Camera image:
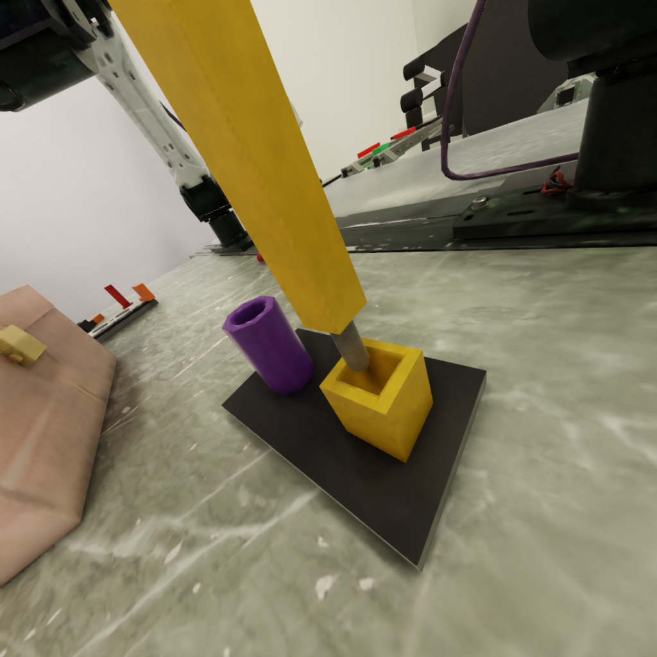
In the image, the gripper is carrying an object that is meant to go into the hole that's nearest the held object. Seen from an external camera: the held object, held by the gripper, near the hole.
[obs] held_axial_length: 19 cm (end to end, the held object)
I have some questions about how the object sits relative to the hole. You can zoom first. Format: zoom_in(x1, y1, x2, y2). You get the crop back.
zoom_in(320, 280, 440, 400)
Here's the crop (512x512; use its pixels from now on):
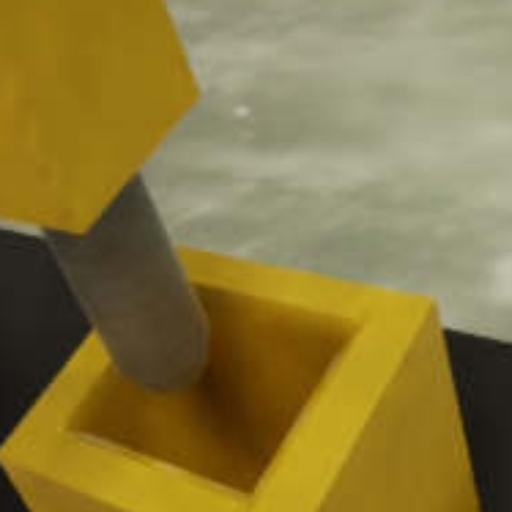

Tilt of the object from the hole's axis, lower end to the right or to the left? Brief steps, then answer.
Lower end at (172, 367)
30 mm back along its center line: (18, 55)
If it were straight, that would be at (34, 51)
The difference has a component of 17.0 px to the left
At about 15.89 px/mm, that's 17.0 / 15.89 = 1.1 mm
Its rear end leans asin(1.1 / 30) = 2° that way, so its lower end points to the right
Answer: Right

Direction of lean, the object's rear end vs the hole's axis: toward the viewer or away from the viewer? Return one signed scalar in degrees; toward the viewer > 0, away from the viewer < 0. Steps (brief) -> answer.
Lower end at (172, 367)
30 mm back along its center line: (18, 55)
If it were straight, that would be at (34, 51)
The difference has a component of 3.8 px away from the viewer
At about 7.06 px/mm, that's 3.8 / 7.06 = 0.5 mm
Its rear end leans asin(0.5 / 30) = 1° that way, so its lower end points toward the viewer
Answer: -1

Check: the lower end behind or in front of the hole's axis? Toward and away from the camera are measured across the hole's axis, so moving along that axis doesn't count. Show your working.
Lower end at (172, 367), hole at (208, 377)
Gap along the axis ≈ 1.2 mm
Pushed straight in, it lands at (177, 377)
Its miss has a component of 11.3 px away from the viewer
Scale that way ≈ 9.29 px/mm
Offset = 11.3 / 9.29 = 1.2 mm
Answer: Behind
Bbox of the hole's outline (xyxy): [67, 282, 355, 497]
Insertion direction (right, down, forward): [0.36, 0.75, 0.56]
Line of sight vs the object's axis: 46°
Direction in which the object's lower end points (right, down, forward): [0.40, 0.74, 0.54]
